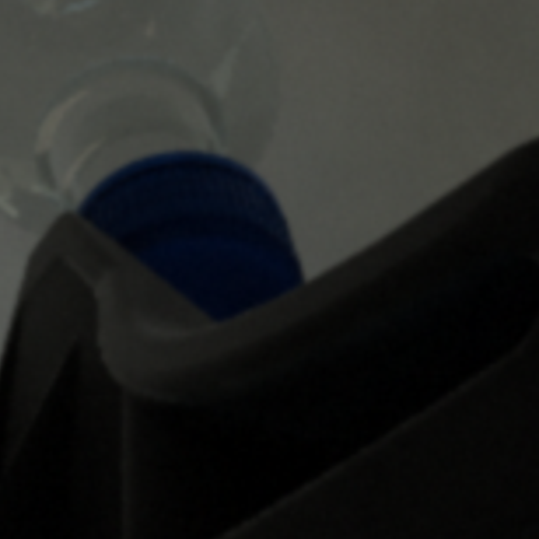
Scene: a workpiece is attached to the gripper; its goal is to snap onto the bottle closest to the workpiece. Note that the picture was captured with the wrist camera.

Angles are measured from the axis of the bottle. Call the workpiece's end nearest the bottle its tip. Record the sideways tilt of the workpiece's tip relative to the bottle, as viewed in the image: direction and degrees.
Right, 4.2°
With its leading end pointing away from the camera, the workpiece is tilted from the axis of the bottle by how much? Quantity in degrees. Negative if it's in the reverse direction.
-4.3
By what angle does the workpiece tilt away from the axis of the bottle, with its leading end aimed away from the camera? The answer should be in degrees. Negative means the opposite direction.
-4.3
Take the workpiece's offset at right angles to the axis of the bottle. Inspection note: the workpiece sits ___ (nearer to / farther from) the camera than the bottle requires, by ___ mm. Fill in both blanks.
Farther from, 3.1 mm
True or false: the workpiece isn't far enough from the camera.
False
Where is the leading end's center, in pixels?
(176, 243)
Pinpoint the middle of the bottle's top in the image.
(148, 198)
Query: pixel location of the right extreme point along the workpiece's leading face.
(282, 212)
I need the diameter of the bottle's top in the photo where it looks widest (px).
176 px
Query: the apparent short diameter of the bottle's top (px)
149 px
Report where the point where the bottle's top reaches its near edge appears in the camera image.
(122, 124)
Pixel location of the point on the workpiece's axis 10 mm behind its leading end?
(186, 287)
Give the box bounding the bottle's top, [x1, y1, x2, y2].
[62, 119, 232, 272]
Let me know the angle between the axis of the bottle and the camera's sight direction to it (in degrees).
31.2 deg
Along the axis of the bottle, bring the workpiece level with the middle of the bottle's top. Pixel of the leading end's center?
(165, 211)
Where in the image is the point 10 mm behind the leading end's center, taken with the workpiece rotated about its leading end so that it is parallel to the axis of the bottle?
(190, 281)
